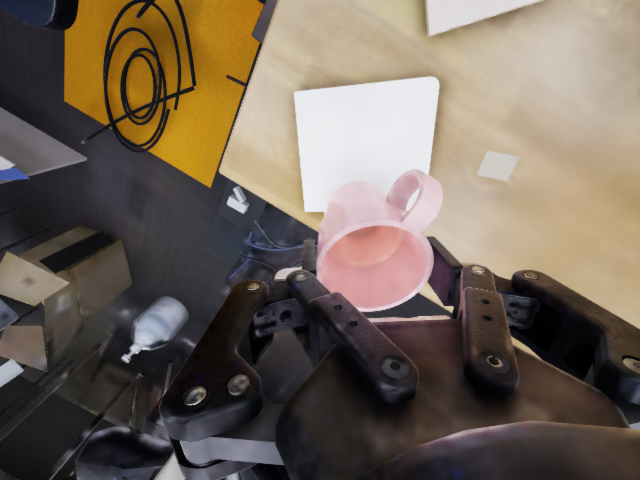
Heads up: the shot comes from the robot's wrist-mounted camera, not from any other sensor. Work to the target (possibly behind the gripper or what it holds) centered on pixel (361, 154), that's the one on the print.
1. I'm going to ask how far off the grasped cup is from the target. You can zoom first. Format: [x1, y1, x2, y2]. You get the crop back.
[180, 10, 560, 390]
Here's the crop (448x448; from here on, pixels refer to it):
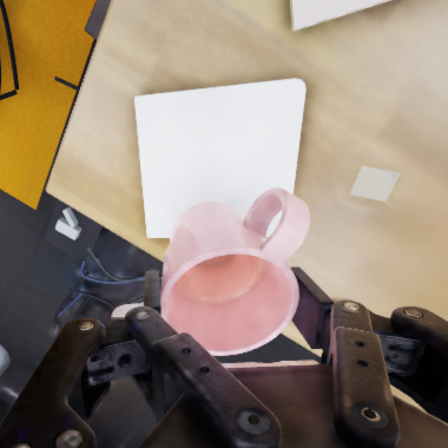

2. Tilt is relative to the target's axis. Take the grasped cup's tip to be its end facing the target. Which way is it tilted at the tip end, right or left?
left

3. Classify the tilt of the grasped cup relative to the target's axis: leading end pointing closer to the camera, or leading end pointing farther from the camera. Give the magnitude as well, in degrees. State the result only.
Closer, 1°

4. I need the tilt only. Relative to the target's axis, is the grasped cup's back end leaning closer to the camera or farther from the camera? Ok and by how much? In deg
Farther, 1°

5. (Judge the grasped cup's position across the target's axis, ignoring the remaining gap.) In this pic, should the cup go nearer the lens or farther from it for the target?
Nearer

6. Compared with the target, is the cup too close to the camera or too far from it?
Too far

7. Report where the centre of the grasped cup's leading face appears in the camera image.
(208, 237)

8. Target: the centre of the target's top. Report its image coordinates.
(214, 170)

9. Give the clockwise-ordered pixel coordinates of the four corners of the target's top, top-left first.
(130, 93), (307, 77), (290, 240), (147, 238)

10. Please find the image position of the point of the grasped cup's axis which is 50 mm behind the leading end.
(223, 287)

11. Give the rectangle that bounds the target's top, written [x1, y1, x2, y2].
[130, 77, 307, 240]

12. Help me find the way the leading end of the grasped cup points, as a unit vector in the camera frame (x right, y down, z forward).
[-0.03, -0.56, 0.83]

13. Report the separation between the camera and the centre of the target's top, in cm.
22.3 cm

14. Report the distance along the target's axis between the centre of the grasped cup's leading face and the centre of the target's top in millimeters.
Can't tell exactly when looking along the axis: about 17 to 41 mm. A look from the side would help.

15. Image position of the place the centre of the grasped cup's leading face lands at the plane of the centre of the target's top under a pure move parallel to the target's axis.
(213, 221)

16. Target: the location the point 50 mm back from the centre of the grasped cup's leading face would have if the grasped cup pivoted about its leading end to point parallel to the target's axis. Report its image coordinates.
(197, 278)

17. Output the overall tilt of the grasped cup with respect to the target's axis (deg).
15°

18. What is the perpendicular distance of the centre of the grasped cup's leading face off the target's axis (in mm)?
33.6 mm
